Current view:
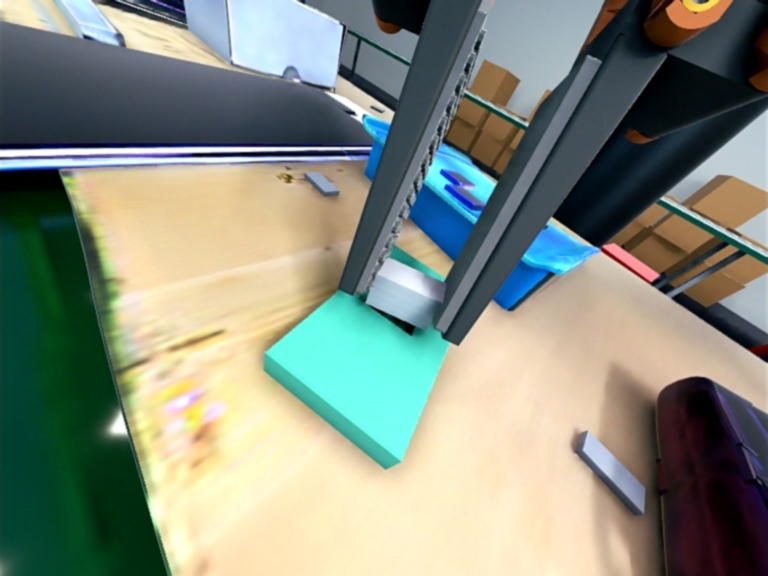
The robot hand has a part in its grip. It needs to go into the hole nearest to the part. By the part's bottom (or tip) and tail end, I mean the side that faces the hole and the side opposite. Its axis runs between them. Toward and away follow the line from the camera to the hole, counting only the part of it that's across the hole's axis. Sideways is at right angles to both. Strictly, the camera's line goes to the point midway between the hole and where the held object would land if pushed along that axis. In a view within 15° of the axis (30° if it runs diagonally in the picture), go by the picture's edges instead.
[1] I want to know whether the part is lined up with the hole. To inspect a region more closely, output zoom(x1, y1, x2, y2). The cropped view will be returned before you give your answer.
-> zoom(310, 270, 440, 400)
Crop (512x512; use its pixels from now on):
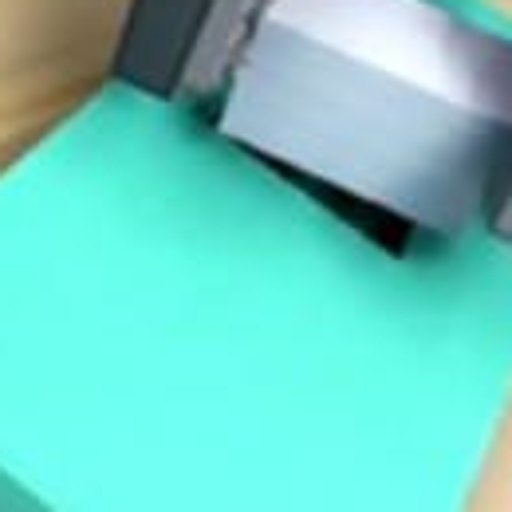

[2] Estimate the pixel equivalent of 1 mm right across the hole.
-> 11.9

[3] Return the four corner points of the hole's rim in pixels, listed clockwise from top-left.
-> (190, 111), (254, 49), (448, 183), (400, 261)

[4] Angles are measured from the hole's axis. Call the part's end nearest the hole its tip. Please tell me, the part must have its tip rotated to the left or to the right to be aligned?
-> To the left.

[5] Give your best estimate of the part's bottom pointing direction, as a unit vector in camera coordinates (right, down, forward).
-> [-0.31, 0.71, 0.63]

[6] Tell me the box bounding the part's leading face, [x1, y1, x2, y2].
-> [217, 56, 473, 239]

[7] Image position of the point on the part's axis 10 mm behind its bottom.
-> (399, 53)

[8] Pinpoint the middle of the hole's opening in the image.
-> (323, 148)

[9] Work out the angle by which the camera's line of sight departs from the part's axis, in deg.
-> 49°

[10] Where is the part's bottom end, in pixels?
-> (351, 143)

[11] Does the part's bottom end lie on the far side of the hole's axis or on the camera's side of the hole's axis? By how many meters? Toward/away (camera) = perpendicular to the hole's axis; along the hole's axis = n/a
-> Camera's side, 0.0021 m

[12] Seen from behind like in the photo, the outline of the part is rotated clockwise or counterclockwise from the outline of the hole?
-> counterclockwise

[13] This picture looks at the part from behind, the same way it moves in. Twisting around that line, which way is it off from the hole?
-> Counterclockwise.

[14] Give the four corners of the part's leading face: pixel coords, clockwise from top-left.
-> (256, 56), (473, 155), (456, 239), (217, 129)

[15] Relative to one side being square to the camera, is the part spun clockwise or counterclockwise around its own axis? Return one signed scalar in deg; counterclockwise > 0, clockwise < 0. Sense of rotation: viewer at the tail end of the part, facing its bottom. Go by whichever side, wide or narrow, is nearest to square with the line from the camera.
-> 5

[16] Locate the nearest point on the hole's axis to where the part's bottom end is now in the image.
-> (342, 117)

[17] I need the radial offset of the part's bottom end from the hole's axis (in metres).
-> 0.0027 m
